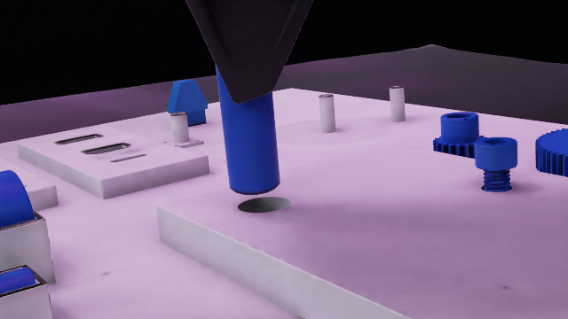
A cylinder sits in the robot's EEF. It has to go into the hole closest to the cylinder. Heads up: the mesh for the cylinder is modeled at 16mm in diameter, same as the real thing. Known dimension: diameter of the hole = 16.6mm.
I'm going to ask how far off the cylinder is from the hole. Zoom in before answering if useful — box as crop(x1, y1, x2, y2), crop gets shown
crop(160, 50, 360, 250)
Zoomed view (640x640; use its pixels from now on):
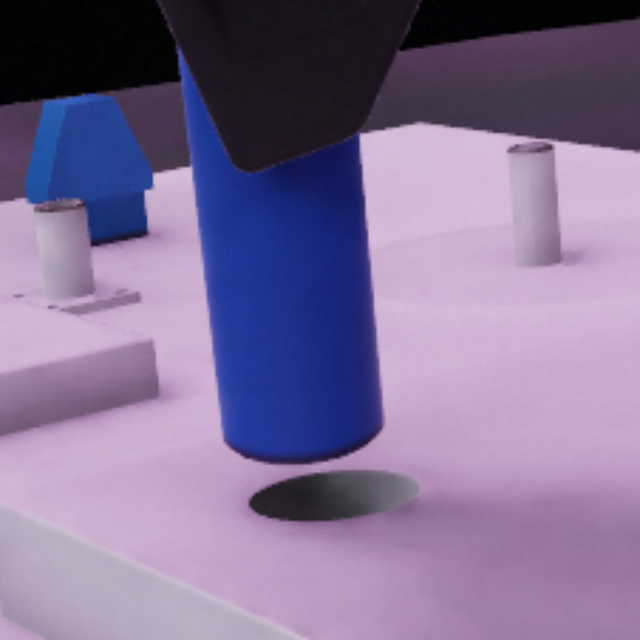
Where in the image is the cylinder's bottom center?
[304, 431]
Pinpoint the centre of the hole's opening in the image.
[334, 493]
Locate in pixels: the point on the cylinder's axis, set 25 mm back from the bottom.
[279, 191]
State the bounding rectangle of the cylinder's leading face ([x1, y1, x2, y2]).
[222, 397, 384, 467]
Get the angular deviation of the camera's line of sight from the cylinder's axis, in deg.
65 deg
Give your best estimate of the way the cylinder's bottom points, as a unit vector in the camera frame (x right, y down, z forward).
[0.08, 0.91, 0.40]
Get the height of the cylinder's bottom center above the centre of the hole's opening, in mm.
7.4 mm
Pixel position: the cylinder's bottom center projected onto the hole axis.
[328, 421]
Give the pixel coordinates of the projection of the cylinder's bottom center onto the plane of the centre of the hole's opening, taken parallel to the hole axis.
[311, 503]
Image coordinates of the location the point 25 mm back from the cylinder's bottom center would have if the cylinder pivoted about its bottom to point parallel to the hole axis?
[279, 180]
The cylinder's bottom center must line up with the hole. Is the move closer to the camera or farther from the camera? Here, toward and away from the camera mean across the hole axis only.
farther
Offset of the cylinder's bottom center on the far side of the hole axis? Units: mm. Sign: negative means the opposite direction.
-2.9
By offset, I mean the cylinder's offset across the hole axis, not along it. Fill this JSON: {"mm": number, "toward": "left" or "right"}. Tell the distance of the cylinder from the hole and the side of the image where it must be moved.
{"mm": 2.5, "toward": "right"}
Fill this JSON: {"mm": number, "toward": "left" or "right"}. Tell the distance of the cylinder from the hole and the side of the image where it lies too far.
{"mm": 2.5, "toward": "left"}
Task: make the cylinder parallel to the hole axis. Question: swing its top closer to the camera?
no
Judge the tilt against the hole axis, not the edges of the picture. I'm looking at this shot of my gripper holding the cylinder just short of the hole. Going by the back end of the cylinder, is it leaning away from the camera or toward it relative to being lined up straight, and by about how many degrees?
Toward the camera, 10°
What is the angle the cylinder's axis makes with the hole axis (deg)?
10 deg
